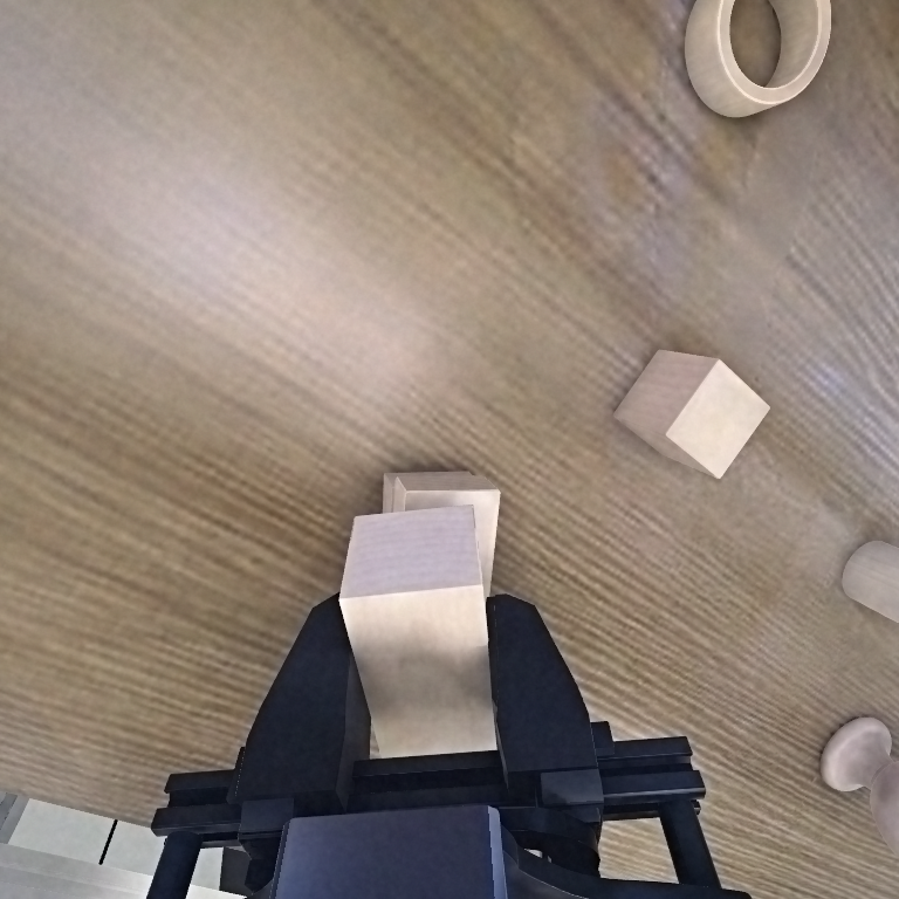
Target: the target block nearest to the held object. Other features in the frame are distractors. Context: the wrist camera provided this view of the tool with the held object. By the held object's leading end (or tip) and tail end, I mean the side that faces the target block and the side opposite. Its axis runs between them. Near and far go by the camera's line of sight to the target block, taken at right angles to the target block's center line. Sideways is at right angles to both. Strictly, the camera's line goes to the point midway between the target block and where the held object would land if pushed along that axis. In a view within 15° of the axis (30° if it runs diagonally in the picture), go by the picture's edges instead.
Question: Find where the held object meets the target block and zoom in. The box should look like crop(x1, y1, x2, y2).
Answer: crop(200, 390, 630, 820)
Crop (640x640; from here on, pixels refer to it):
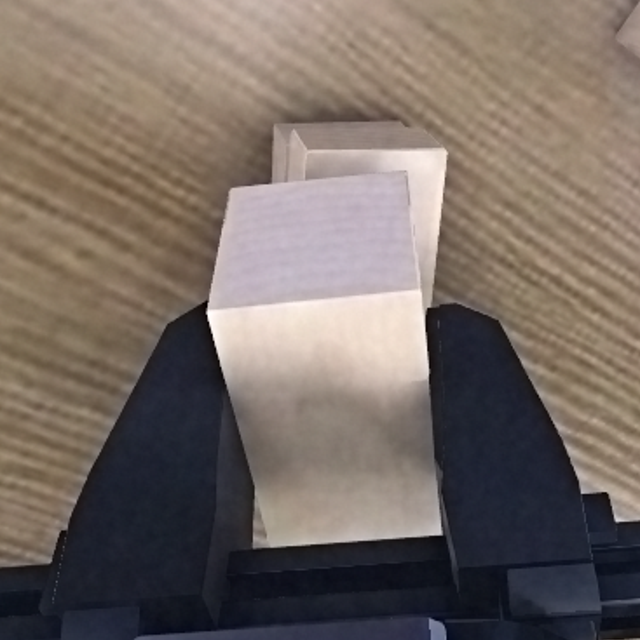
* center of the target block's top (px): [366, 294]
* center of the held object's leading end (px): [340, 314]
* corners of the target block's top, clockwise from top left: [304, 150], [450, 148], [421, 420], [286, 435]
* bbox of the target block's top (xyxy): [286, 148, 450, 435]
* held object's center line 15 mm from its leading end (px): [340, 379]
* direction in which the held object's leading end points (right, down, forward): [-0.03, -0.50, 0.87]
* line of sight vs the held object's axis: 45°
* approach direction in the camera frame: [-0.28, -0.26, 0.93]
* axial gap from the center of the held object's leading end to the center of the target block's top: 0.0120 m
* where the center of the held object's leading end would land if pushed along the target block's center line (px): [325, 283]

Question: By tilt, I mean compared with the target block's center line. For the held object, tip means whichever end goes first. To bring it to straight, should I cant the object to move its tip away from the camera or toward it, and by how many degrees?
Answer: Tip away from the camera, 8°

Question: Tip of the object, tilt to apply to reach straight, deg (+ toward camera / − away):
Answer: -8°

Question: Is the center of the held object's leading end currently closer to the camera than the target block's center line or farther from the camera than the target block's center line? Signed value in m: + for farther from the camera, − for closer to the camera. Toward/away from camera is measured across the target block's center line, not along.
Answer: -0.0069

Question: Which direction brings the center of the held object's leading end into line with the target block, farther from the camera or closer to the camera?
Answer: farther

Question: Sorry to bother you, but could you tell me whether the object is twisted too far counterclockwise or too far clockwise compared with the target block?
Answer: Counterclockwise

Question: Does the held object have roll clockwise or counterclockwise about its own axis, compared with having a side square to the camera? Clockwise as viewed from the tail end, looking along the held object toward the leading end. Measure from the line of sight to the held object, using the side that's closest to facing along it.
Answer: counterclockwise

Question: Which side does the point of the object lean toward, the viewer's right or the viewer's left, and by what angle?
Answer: The viewer's right, 19°

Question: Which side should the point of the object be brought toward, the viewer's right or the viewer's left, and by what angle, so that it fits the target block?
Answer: The viewer's left, 19°
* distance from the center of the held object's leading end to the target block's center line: 0.0092 m
